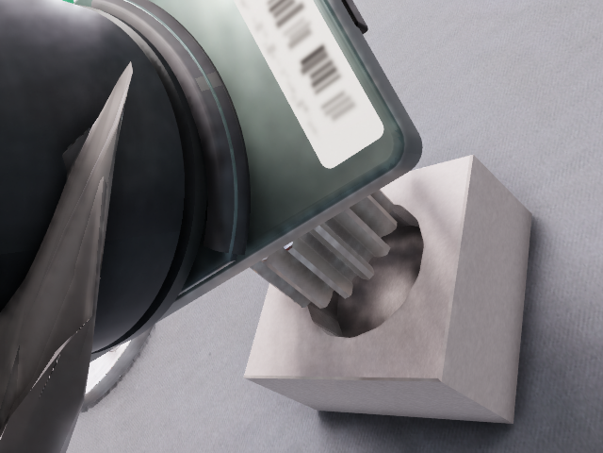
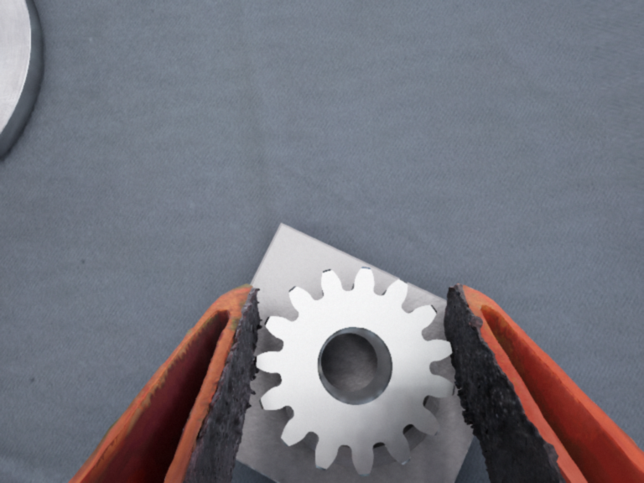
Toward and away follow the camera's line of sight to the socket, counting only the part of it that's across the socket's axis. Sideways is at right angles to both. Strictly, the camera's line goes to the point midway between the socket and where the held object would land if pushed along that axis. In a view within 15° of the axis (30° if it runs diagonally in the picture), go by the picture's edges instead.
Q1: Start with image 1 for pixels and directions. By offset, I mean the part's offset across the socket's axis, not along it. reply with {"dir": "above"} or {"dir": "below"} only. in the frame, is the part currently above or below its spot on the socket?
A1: {"dir": "above"}

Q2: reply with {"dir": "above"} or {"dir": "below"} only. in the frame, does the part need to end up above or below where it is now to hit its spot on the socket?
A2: {"dir": "below"}

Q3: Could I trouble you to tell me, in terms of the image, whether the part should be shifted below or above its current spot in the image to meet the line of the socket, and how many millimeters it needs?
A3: Below, 1.1 mm

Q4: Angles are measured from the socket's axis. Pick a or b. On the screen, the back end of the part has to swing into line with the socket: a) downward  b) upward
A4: a

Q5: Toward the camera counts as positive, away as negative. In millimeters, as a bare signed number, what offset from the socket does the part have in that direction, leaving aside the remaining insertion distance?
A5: -7.4

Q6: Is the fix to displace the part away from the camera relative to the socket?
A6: No

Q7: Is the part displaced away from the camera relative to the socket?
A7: Yes

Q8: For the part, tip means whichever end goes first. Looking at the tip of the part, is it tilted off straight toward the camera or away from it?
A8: Toward

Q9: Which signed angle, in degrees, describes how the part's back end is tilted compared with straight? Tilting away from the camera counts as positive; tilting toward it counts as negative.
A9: +3°
